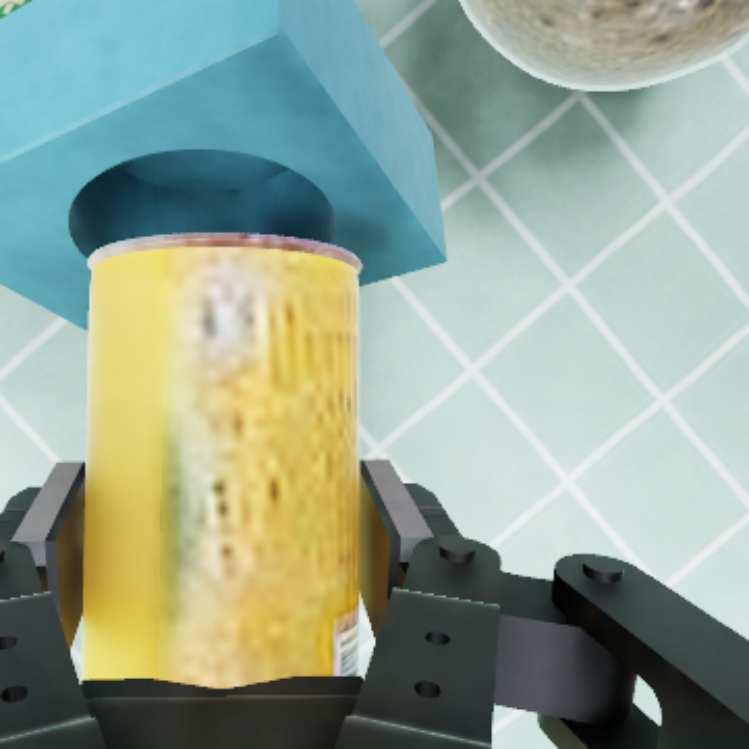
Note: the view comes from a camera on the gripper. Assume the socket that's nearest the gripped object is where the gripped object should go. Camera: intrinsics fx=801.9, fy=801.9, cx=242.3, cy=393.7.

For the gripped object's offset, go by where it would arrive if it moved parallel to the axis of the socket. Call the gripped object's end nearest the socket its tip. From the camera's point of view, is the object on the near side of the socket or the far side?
The near side.
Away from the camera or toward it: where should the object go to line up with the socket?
Away from it
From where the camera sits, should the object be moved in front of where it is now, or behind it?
behind
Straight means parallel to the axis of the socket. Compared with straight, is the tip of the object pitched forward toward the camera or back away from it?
The tip is pitched forward toward the camera.
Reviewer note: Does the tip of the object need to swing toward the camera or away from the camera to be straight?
The tip needs to swing 19° away from the camera.
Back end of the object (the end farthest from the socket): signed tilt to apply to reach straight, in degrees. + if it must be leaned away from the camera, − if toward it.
-19°
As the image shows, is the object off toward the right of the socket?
Yes
